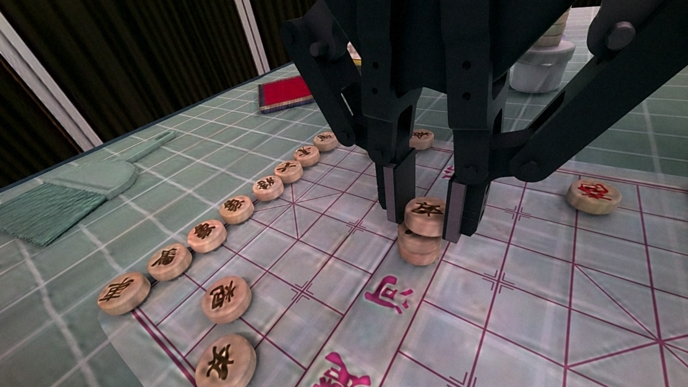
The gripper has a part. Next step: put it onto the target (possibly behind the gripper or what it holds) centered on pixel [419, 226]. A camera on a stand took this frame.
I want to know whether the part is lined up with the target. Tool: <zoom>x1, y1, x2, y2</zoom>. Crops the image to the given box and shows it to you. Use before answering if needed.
<zoom>390, 190, 490, 290</zoom>
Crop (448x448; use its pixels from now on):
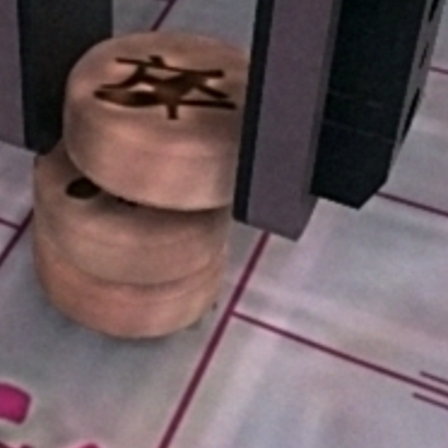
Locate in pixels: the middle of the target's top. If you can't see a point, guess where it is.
x=133, y=161
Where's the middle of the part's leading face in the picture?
x=167, y=149
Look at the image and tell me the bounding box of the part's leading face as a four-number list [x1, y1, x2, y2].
[62, 91, 276, 215]
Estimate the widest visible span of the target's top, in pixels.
204 px
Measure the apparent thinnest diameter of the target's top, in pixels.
141 px
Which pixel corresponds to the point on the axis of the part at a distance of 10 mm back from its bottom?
x=175, y=81
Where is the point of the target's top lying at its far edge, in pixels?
x=136, y=95
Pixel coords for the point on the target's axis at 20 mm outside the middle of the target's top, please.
x=136, y=42
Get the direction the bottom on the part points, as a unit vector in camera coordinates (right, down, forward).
[0.07, 0.86, 0.51]
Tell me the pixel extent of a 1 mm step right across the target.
8.2
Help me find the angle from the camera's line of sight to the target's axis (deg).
44°
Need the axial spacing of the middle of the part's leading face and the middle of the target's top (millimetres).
5 mm
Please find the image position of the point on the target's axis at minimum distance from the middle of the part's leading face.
x=133, y=135
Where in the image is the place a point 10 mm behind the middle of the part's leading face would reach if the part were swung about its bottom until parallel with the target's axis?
x=170, y=88
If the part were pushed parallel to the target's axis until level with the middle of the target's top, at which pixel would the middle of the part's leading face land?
x=166, y=176
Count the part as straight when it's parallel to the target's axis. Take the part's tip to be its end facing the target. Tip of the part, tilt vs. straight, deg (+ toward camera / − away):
9°
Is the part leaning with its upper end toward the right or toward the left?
Its upper end is leaning toward the right.
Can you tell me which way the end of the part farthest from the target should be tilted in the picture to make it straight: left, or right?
Left
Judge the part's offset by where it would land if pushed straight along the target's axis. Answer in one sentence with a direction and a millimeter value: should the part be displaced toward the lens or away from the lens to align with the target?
It should be displaced 2 mm away from the lens.
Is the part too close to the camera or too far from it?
Too close
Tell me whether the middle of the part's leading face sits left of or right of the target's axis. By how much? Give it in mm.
Right, 4 mm
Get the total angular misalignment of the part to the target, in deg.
9°
